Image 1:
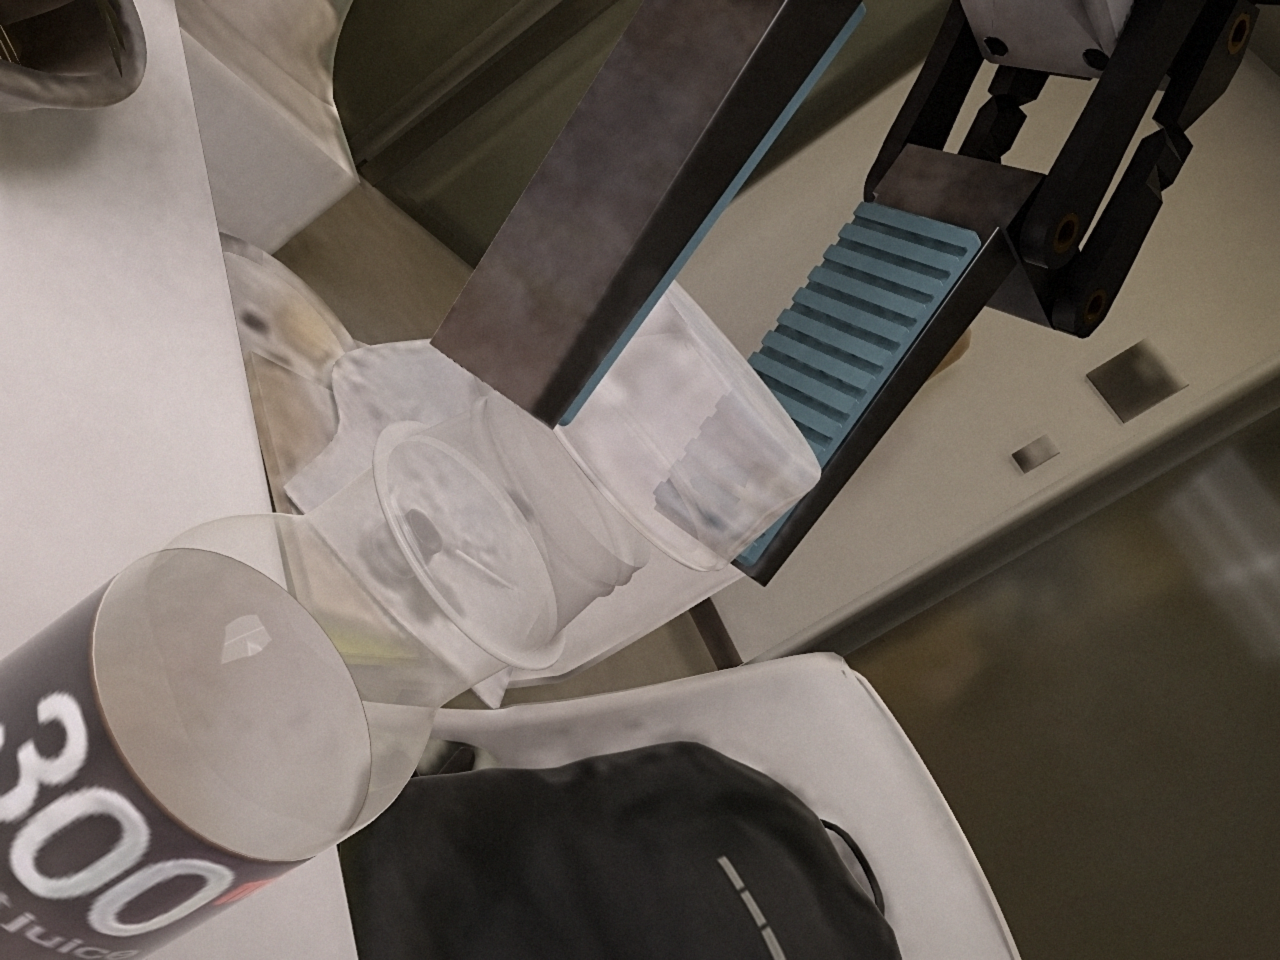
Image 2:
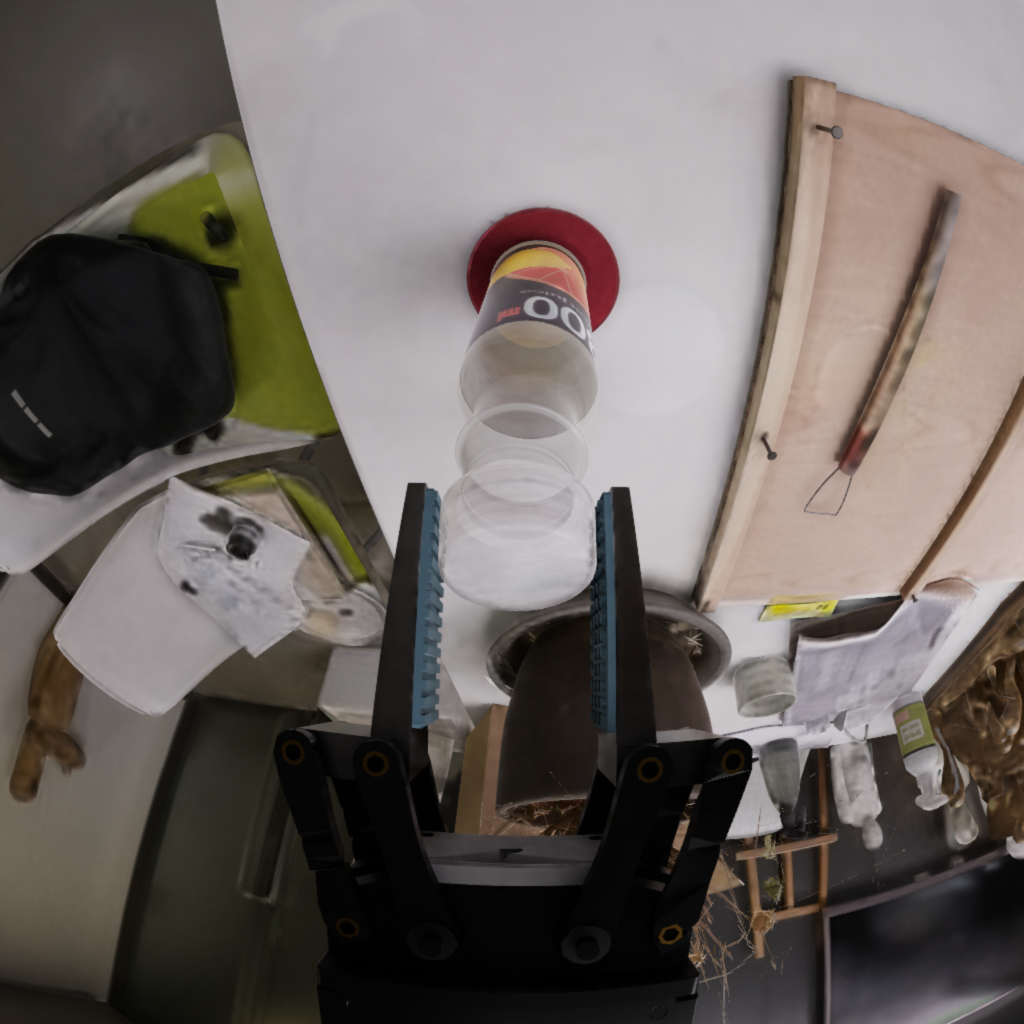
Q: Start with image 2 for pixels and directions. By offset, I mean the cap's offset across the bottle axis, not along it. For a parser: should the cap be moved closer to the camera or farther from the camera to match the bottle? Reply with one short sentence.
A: It should be moved farther from the camera.

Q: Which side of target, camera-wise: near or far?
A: Near.

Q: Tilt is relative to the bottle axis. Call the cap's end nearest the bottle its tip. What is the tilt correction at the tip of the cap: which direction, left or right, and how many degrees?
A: Right, 4°

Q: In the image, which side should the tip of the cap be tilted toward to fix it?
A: Right

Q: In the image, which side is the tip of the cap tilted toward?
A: Left

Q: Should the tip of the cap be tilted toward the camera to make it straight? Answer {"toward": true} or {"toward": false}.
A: {"toward": false}

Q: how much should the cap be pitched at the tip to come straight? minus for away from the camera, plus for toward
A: -4°

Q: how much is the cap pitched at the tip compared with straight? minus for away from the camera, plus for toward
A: +4°
